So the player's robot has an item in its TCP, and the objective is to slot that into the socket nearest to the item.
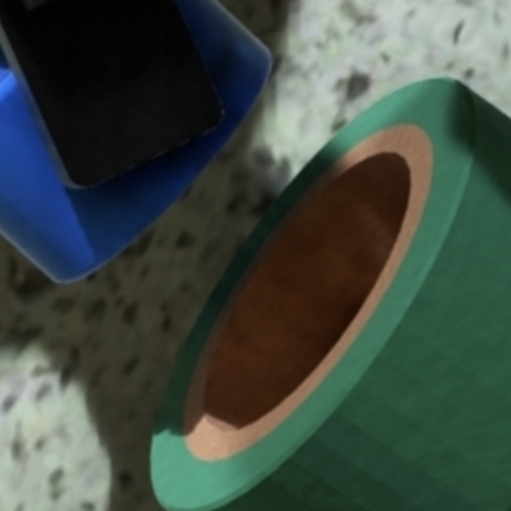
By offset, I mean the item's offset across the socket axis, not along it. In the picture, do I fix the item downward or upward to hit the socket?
Fix it downward in the picture.
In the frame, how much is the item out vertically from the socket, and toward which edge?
2.7 mm, toward the top edge
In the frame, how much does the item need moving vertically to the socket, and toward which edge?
2.7 mm, toward the bottom edge
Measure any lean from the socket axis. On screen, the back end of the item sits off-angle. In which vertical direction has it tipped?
Up
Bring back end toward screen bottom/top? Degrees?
Toward screen bottom, 8°
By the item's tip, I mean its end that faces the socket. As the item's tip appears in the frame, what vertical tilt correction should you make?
Tip tilted up
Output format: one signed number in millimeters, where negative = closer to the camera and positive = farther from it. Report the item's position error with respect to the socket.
16.0
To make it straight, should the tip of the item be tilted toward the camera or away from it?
The tip should be tilted 5° away from the camera.
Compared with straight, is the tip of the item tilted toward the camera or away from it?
The tip is tilted 5° toward the camera.
